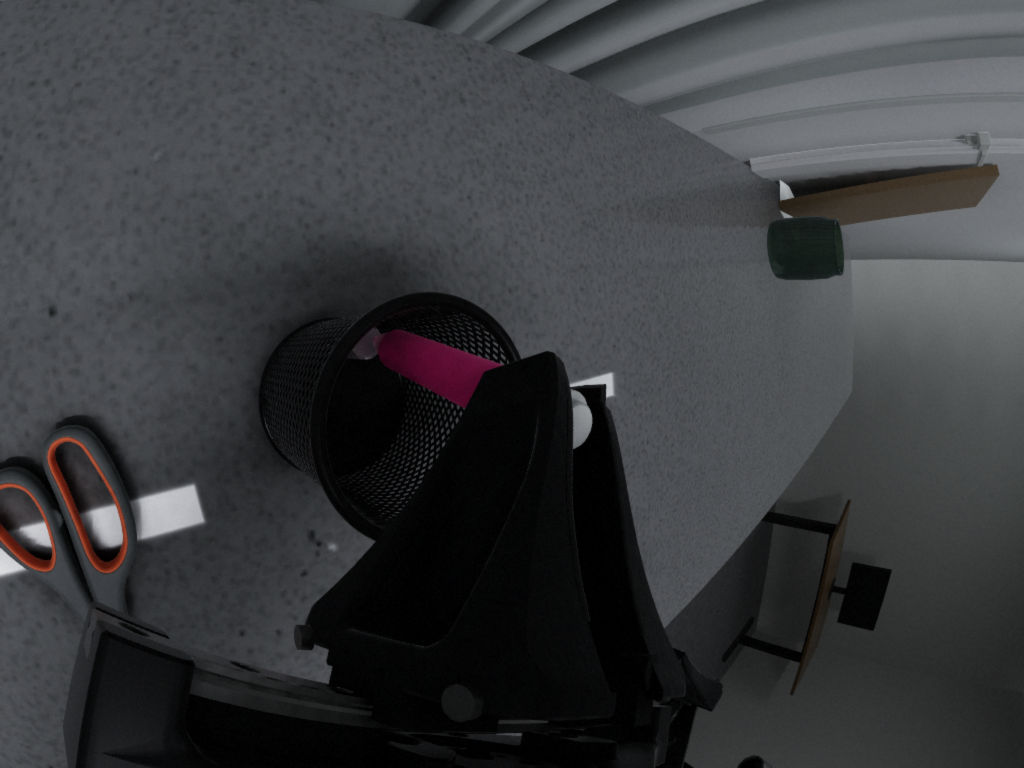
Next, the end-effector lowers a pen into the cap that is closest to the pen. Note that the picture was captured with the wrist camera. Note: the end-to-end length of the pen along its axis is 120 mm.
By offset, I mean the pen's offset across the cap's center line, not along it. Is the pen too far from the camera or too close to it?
Too close to the camera, by 1.9 mm.
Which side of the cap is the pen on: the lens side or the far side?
the lens side
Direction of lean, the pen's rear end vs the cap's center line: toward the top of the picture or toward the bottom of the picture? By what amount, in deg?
down, 10°
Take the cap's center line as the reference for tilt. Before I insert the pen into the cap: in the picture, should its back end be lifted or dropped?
Lifted
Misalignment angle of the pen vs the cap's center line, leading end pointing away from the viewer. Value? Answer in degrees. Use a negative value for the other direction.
4
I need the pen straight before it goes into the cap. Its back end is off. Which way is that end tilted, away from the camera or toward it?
Toward the camera.
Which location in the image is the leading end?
(375, 339)
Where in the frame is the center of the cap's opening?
(366, 341)
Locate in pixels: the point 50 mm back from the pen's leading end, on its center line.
(429, 363)
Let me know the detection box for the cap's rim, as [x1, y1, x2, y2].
[352, 325, 380, 357]
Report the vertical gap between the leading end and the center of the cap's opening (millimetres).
13.0 mm
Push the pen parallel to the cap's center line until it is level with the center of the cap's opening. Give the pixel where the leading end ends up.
(362, 340)
